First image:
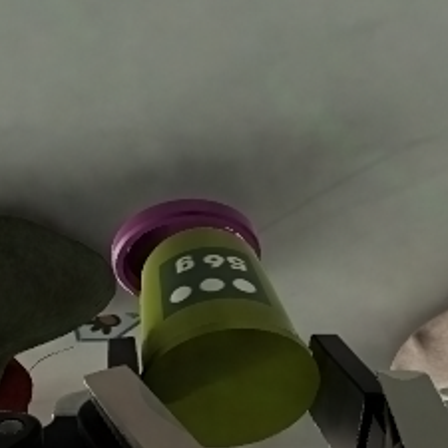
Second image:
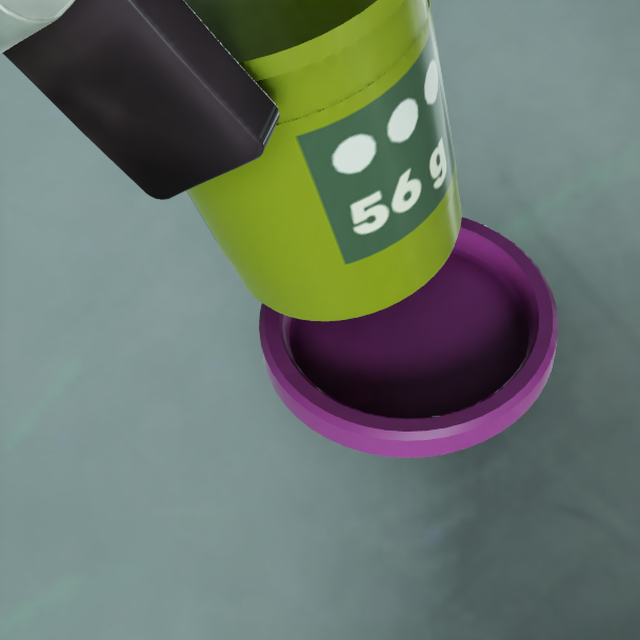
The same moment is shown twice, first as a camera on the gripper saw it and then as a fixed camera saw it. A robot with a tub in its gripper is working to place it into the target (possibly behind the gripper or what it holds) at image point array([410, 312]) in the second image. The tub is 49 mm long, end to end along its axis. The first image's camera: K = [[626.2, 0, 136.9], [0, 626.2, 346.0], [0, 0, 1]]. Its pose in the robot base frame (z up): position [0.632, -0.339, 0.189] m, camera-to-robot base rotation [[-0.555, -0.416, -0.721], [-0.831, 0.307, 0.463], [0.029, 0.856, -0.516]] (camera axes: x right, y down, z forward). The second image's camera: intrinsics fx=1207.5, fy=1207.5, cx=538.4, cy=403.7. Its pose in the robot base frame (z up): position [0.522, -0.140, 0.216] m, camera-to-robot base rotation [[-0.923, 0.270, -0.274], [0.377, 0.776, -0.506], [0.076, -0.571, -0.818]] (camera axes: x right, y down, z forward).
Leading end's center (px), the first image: [199, 275]
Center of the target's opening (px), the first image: [186, 265]
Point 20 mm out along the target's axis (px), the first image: [190, 314]
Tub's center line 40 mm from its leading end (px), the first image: [216, 368]
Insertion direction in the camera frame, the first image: [-0.03, -0.86, 0.52]
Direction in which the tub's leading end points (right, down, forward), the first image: [-0.04, -0.70, 0.71]
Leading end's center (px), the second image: [351, 239]
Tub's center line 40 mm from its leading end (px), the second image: [268, 28]
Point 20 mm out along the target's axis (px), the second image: [408, 231]
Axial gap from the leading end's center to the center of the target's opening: 12 mm
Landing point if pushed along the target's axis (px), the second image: [354, 289]
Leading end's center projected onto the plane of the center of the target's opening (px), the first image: [196, 244]

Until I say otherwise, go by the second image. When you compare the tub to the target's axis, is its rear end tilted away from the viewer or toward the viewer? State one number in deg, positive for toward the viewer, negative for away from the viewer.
-5

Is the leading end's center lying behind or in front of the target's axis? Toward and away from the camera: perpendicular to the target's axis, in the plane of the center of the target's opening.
Behind

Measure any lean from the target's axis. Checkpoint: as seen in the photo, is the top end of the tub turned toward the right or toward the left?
left

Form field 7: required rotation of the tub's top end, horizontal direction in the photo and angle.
Right, 13°

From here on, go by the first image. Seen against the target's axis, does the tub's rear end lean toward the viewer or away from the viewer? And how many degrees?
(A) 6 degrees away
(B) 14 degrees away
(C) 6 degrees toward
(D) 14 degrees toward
D
